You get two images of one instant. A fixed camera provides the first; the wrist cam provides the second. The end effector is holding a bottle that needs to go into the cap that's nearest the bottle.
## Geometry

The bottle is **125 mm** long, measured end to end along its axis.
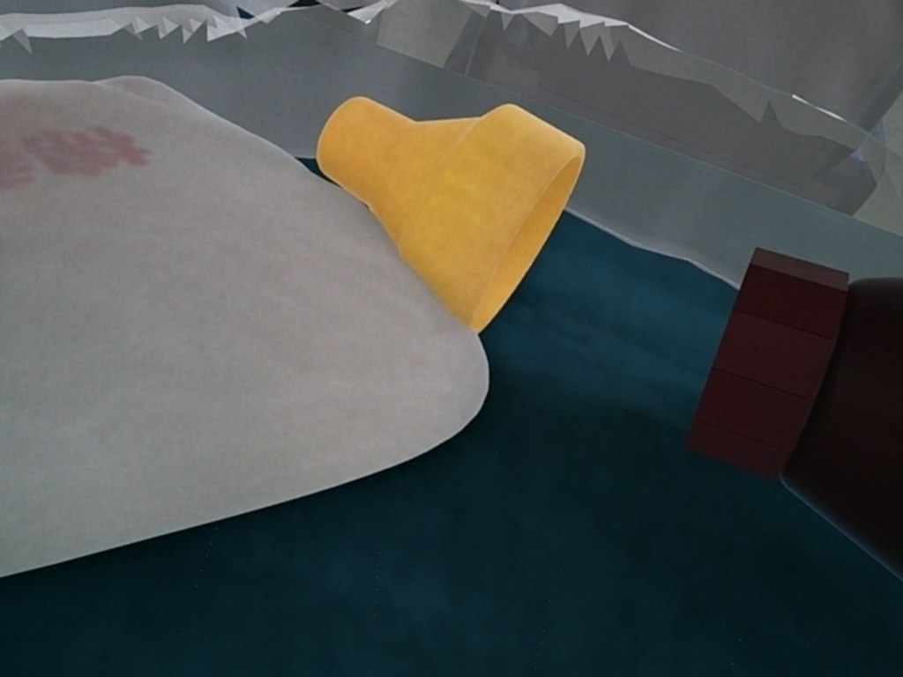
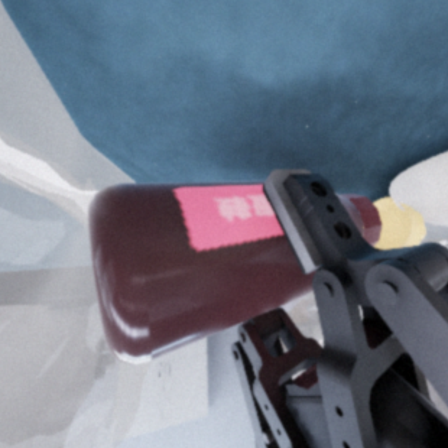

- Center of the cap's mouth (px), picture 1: (527,245)
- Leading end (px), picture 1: (719,349)
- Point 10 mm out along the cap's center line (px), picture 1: (571,272)
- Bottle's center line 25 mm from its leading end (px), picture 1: (869,398)
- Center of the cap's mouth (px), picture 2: (384,225)
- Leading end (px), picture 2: (355,223)
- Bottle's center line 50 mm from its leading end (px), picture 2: (292,236)
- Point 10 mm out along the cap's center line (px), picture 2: (375,223)
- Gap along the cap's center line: 39.7 mm
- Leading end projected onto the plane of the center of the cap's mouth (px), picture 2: (393,230)
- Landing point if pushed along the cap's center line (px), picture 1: (526,234)
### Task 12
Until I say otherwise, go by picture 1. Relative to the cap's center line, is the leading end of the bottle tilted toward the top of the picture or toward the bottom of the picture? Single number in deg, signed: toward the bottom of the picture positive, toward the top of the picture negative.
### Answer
13
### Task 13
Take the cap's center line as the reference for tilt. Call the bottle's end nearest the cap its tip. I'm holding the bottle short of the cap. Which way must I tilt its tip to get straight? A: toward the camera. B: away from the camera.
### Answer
A
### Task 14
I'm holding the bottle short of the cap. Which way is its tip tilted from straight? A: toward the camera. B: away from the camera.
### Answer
B
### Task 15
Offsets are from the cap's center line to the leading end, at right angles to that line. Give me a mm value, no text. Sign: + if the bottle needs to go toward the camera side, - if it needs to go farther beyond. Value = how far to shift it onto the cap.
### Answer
-8.3
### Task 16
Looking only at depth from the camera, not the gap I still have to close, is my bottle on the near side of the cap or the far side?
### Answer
It's on the near side.
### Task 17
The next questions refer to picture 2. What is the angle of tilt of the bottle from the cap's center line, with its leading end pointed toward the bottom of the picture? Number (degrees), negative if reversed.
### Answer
-13
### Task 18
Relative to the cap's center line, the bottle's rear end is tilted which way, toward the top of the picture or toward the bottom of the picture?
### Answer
Down
